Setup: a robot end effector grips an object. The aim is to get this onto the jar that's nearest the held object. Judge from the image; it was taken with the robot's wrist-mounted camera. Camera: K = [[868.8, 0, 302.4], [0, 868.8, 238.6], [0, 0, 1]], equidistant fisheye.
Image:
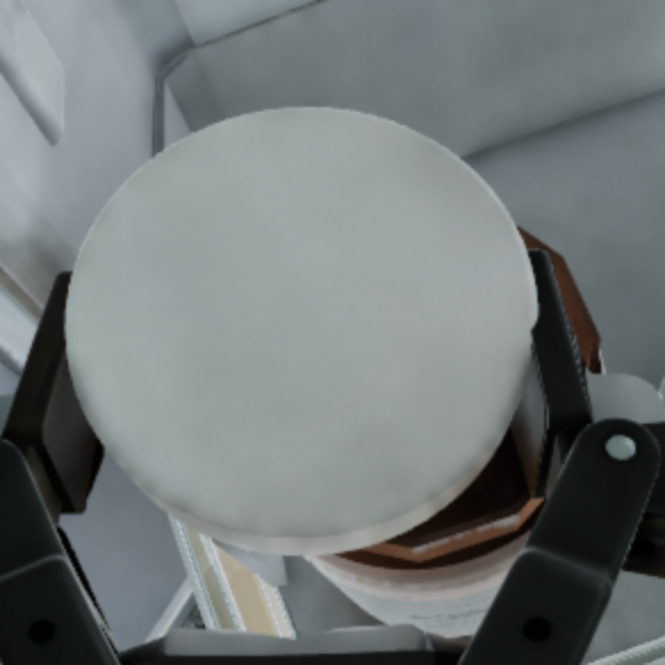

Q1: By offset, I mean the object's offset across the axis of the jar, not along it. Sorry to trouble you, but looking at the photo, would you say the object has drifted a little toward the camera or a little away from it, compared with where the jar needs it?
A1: away

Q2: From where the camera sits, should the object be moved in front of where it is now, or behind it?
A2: in front

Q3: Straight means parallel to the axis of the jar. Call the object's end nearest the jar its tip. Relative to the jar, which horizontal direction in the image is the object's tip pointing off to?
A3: Left

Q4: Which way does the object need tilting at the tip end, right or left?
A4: Right

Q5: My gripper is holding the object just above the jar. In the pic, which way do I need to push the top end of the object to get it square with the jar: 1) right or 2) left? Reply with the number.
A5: 2

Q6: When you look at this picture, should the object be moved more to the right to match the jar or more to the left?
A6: right

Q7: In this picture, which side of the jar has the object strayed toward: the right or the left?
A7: It has strayed toward the left.

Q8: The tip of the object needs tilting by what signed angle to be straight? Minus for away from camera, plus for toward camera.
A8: +4.6°

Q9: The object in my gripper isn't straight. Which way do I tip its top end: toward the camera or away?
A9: Away from the camera.
